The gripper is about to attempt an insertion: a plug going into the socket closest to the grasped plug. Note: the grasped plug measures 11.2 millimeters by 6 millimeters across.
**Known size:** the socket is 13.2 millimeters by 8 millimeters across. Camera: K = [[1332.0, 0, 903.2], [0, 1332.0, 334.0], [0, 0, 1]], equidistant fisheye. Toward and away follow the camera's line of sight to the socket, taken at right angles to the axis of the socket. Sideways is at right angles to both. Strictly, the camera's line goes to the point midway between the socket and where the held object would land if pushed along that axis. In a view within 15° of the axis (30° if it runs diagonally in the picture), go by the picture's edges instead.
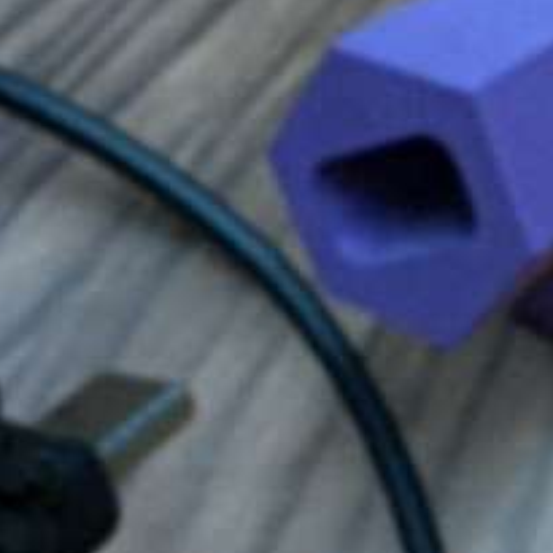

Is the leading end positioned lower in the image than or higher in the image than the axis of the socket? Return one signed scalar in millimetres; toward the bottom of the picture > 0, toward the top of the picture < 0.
0.5

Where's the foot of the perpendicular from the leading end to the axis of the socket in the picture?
(150, 380)

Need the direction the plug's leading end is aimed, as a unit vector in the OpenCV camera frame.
[0.33, -0.49, 0.80]

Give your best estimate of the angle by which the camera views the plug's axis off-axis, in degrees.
61

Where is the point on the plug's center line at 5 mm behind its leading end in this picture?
(90, 438)

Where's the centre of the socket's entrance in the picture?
(391, 201)

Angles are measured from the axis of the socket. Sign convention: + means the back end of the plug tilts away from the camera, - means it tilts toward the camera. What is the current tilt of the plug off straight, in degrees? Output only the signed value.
+4

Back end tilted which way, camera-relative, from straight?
Away from the camera.

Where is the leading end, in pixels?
(154, 388)

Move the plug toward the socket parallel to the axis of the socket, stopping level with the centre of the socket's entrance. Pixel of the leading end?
(393, 208)

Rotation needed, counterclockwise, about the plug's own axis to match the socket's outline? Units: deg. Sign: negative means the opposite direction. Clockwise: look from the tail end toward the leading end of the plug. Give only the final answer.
11
